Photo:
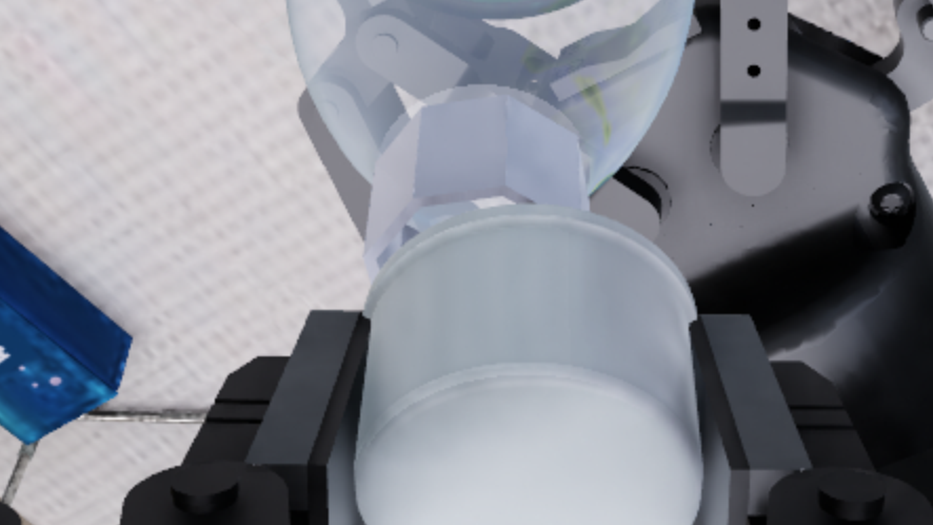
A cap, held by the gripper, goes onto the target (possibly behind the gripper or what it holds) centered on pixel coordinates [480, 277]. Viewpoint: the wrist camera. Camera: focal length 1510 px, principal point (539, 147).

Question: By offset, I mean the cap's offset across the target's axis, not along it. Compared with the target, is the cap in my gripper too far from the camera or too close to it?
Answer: It's too close to the camera.
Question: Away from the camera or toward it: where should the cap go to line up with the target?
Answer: Away from it
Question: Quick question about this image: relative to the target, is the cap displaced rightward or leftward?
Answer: It's displaced rightward.
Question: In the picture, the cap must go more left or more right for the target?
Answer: More left
